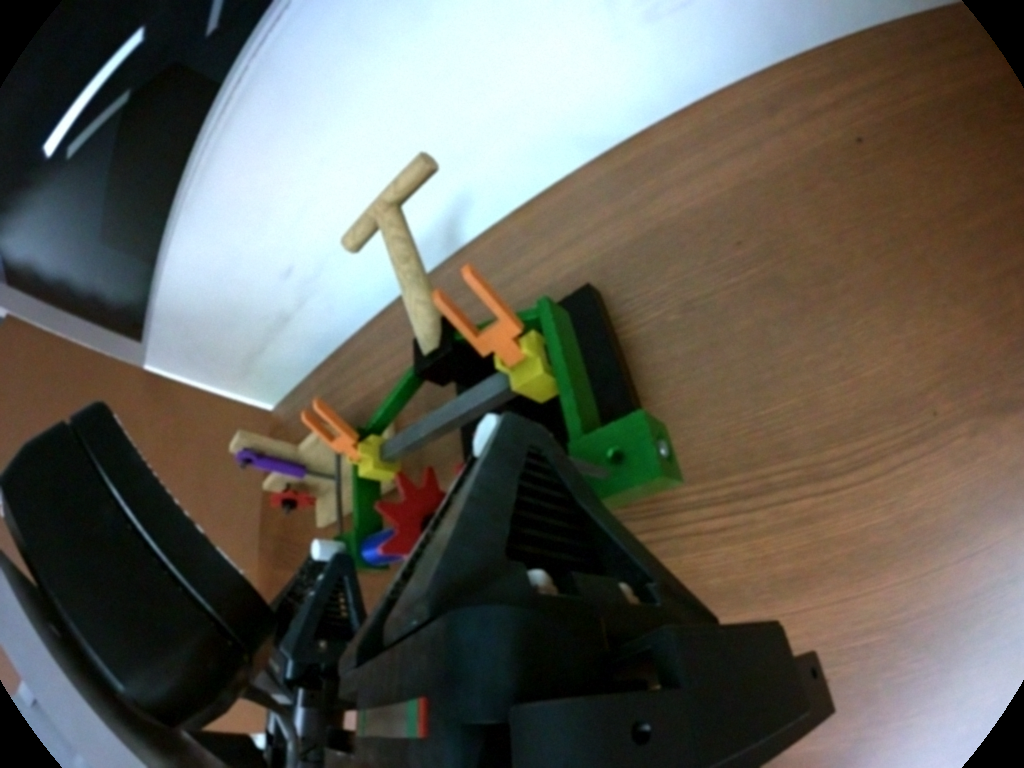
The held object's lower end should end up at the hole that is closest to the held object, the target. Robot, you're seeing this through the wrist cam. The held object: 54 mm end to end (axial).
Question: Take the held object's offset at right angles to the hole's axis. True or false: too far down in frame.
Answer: True

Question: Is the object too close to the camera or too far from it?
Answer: Too close

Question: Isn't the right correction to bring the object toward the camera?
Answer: No

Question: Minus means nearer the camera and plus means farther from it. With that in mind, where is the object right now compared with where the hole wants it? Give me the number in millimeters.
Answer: -1.9 mm

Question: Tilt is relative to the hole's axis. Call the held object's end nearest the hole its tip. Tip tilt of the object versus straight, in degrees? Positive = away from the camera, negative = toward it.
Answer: -20°
